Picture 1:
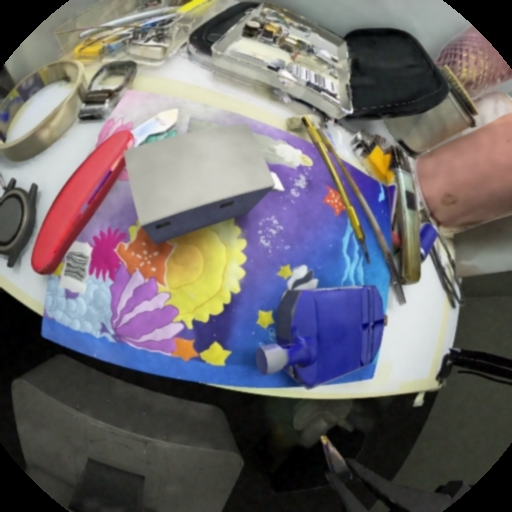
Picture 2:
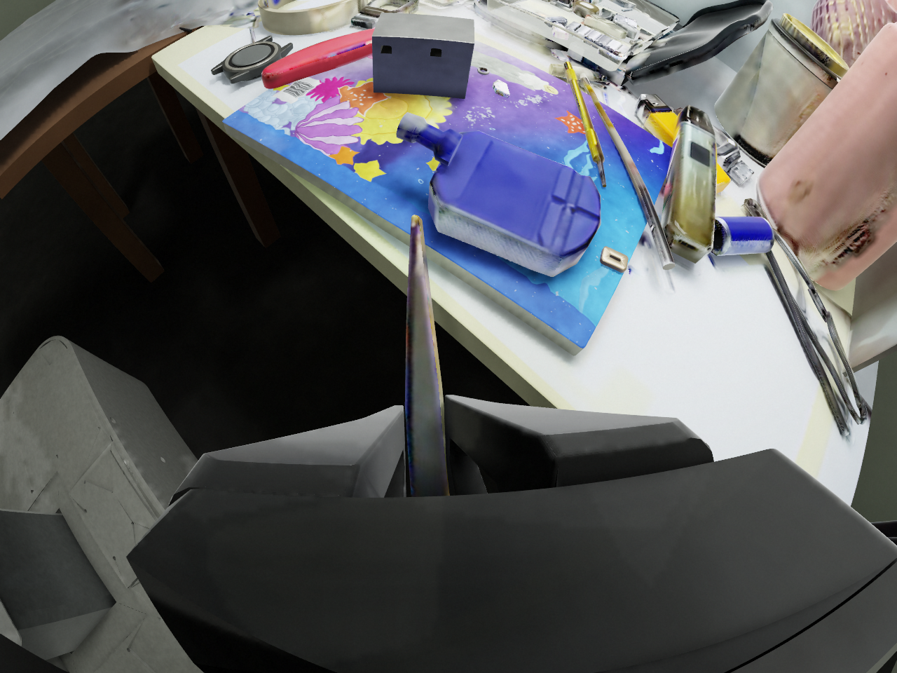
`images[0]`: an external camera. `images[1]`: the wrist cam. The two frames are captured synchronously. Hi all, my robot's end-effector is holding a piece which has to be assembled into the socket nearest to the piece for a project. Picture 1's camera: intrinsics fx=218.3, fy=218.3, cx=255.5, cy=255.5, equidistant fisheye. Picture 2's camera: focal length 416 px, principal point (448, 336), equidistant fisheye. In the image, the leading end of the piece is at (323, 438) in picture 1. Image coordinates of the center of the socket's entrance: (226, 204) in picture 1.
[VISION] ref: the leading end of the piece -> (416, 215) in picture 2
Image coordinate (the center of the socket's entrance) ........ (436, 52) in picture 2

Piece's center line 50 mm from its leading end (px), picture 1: (336, 462)
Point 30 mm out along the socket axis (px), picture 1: (256, 281)
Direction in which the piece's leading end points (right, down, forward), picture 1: [-0.38, -0.88, -0.27]
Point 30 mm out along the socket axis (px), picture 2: (432, 84)
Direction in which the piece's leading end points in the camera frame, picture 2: [-0.06, -0.99, 0.13]
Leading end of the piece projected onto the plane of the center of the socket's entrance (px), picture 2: (436, 40)
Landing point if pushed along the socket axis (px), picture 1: (229, 198)

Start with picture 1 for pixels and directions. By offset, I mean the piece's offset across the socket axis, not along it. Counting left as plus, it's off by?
-1.6 mm

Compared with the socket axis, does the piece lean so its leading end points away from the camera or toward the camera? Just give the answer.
Toward

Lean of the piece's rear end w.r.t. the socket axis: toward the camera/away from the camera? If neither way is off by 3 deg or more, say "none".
Away

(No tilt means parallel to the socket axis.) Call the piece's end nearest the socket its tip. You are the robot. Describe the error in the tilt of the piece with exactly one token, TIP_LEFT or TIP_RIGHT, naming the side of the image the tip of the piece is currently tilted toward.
TIP_LEFT

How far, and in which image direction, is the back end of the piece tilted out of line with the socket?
3° to the right

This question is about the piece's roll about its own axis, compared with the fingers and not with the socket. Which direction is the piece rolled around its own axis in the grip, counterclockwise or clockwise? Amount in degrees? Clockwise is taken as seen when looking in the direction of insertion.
Can't tell exactly from this view: probably between 8 deg counterclockwise and 40 deg counterclockwise. A closer look or another angle would help.

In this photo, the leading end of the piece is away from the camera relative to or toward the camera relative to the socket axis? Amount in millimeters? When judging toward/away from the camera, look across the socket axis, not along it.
Toward, 6.7 mm

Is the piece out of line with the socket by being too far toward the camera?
Yes

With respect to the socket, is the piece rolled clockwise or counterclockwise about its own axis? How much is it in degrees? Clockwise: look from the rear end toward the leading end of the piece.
Unclear from this view: probably between 2 deg clockwise and 30 deg counterclockwise. A closer look or another angle would help.
